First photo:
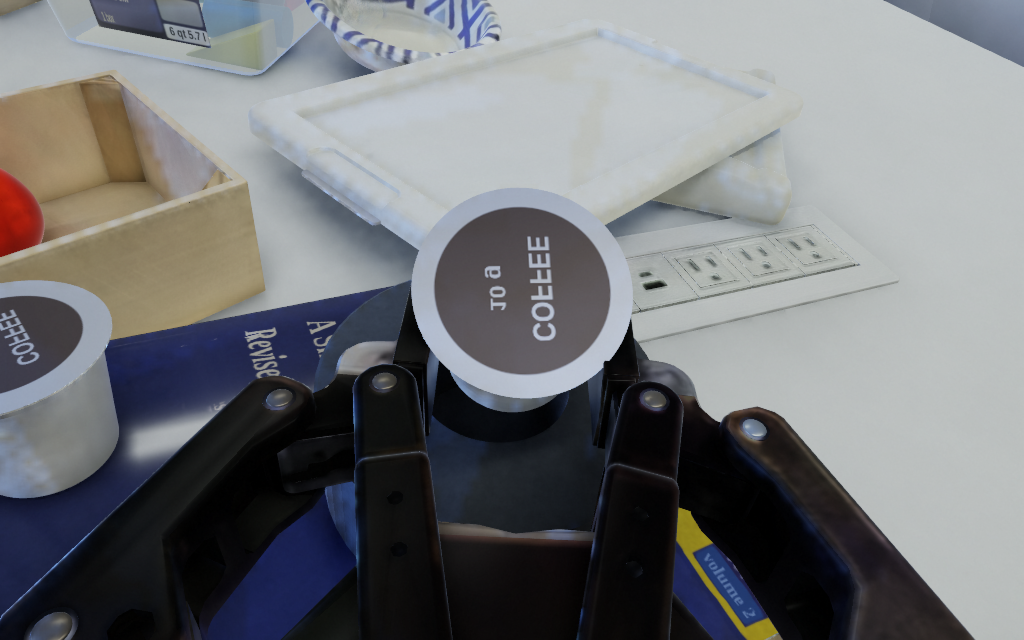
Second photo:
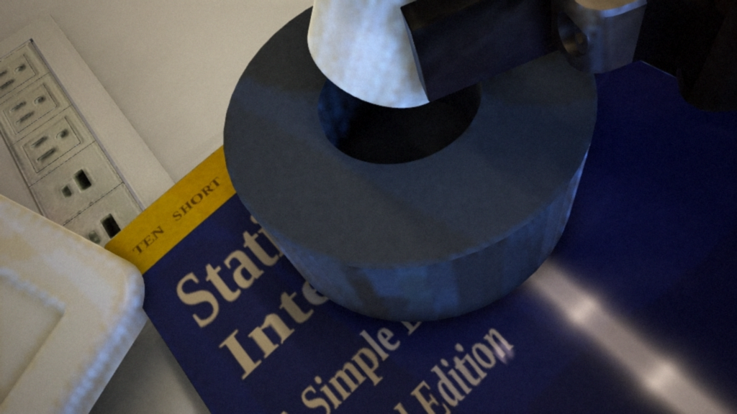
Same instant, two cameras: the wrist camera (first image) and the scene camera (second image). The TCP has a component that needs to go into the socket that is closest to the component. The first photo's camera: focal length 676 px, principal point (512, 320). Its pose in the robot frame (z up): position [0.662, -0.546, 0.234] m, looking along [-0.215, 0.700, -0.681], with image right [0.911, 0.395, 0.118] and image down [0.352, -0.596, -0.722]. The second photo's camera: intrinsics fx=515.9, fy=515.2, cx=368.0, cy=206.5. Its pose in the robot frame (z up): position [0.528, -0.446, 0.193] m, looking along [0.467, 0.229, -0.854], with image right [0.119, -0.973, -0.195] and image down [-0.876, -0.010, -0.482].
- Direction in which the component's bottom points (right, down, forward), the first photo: [-0.05, 0.31, 0.95]
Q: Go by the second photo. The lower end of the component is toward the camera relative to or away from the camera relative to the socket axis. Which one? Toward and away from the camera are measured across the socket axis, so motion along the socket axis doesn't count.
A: Away
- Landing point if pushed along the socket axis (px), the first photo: (506, 375)
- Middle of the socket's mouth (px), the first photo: (493, 379)
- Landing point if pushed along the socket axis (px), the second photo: (386, 87)
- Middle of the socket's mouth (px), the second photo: (397, 95)
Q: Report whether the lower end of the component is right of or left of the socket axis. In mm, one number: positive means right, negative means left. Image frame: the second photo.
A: -2.4
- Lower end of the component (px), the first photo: (511, 346)
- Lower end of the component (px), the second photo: (379, 56)
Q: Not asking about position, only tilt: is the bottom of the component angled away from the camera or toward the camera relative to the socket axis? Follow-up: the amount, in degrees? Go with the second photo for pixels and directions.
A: Toward, 1°
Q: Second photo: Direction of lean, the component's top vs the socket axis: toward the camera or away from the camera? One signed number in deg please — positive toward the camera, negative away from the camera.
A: -1
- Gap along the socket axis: 12.0 mm
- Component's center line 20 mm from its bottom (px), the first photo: (515, 325)
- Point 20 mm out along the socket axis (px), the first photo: (501, 329)
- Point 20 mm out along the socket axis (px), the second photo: (385, 39)
